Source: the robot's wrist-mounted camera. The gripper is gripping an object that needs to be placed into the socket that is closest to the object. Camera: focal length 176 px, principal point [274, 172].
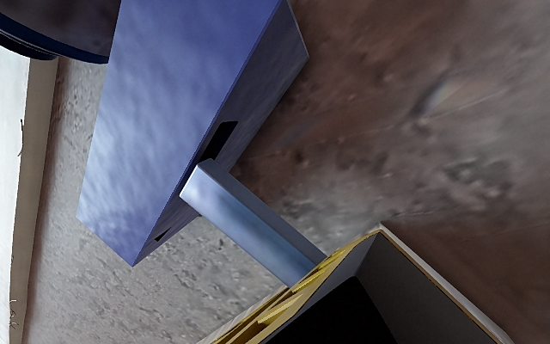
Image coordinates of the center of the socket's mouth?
[216, 145]

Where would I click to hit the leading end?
[194, 176]

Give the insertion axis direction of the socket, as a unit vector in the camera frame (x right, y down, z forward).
[-0.75, -0.66, 0.01]

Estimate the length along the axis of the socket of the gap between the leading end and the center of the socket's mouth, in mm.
1 mm

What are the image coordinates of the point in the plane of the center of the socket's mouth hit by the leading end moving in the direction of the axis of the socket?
[191, 174]

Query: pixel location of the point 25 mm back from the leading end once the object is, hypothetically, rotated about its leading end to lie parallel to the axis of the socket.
[246, 222]

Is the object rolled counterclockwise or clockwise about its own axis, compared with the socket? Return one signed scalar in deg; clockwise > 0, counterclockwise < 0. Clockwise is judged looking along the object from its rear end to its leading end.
-1

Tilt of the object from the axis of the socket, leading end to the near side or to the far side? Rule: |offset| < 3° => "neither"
neither

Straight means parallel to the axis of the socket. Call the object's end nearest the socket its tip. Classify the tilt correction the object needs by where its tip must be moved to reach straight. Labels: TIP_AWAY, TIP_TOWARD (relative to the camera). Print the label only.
TIP_AWAY

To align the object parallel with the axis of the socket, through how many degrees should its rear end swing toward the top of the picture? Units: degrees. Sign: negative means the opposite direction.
-1

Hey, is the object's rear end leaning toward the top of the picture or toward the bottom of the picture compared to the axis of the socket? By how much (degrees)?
Up, 1°

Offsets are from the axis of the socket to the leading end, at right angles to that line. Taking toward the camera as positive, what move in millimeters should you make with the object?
3 mm

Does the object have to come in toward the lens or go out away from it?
in

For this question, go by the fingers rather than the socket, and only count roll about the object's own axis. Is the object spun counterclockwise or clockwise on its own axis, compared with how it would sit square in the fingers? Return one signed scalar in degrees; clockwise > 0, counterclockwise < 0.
-1

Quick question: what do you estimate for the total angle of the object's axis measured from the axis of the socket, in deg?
2°
